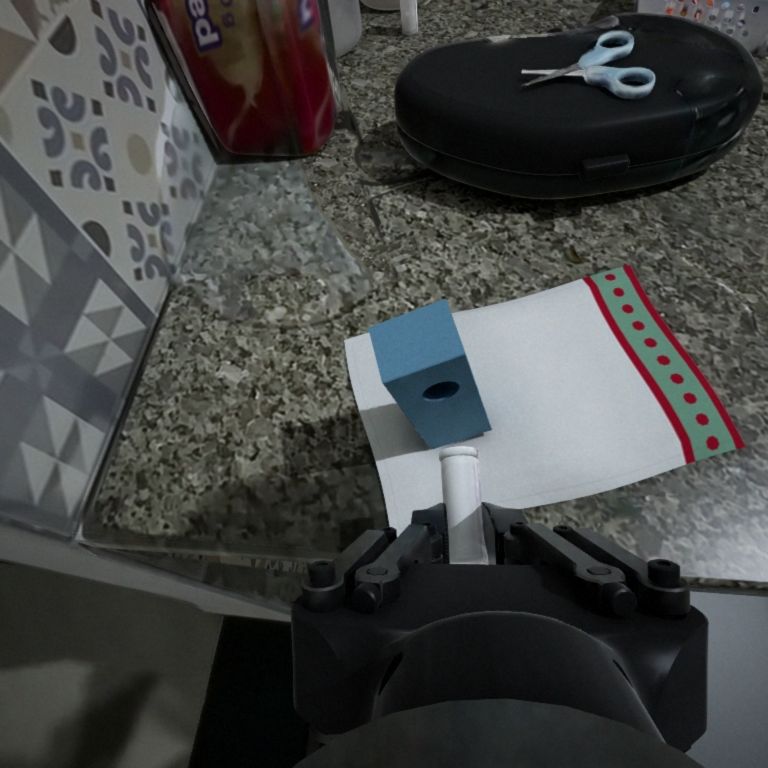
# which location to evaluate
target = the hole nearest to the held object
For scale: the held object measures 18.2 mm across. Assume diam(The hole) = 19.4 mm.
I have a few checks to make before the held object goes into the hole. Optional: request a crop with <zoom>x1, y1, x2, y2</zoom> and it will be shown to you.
<zoom>310, 300, 610, 600</zoom>
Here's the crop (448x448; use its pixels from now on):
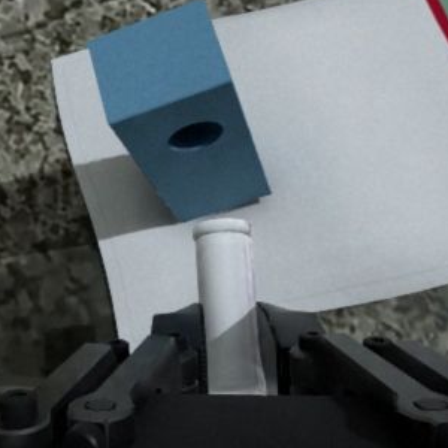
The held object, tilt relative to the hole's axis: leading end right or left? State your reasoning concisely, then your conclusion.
Leading end at (222, 227)
30 mm back along its center line: (229, 326)
If it were straight, that would be at (251, 321)
The difference has a component of 22.5 px left
At about 3.46 px/mm, that's 22.5 / 3.46 = 6.5 mm
Its back end leans asin(6.5 / 30) = 13° that way, so its leading end points right
Answer: Right
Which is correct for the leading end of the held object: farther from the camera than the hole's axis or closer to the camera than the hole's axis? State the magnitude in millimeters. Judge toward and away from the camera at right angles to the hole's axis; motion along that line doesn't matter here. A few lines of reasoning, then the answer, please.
Leading end at (222, 227), hole at (195, 136)
Gap along the axis ≈ 35.6 mm
Pushed straight in, it lands at (191, 129)
Its miss has a component of 8.8 px closer to the camera
Scale that way ≈ 1.36 px/mm
Offset = 8.8 / 1.36 = 6.5 mm
Answer: Closer, 6.5 mm
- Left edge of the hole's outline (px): (167, 145)
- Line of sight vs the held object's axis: 73°
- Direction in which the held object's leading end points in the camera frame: [-0.01, -0.91, 0.42]
